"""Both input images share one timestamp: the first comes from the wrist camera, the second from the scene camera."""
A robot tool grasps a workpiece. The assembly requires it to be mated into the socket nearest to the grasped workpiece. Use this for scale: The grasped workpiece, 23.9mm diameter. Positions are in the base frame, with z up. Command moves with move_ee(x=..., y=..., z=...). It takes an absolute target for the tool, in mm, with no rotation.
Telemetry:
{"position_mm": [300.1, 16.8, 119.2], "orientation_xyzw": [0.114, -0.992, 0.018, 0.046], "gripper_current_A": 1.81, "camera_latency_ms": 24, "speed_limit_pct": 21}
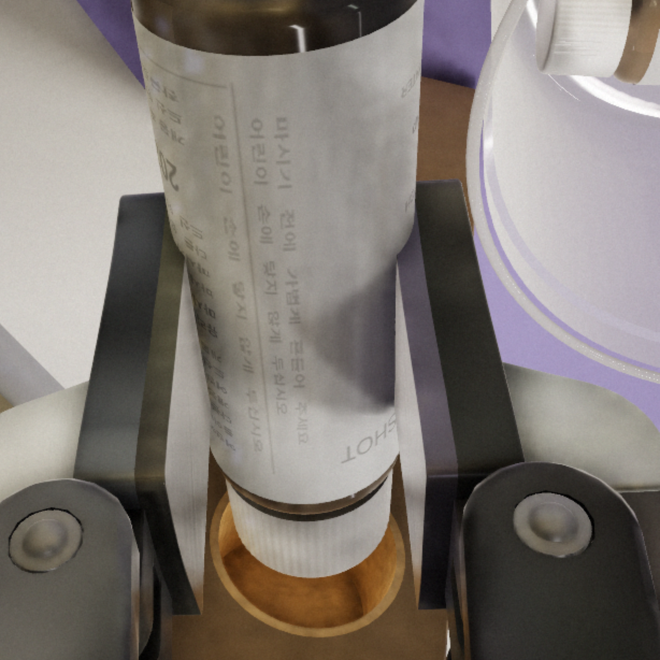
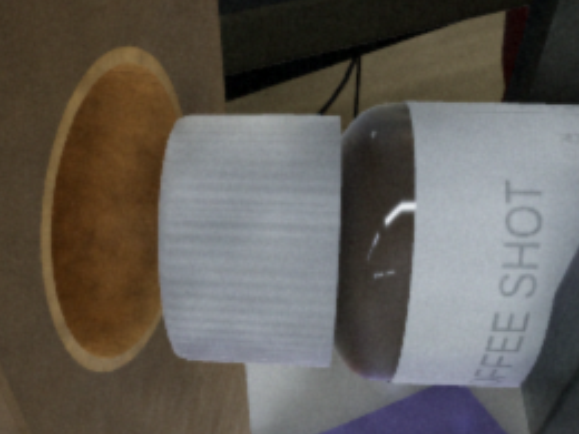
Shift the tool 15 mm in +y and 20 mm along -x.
move_ee(x=280.1, y=31.8, z=119.2)
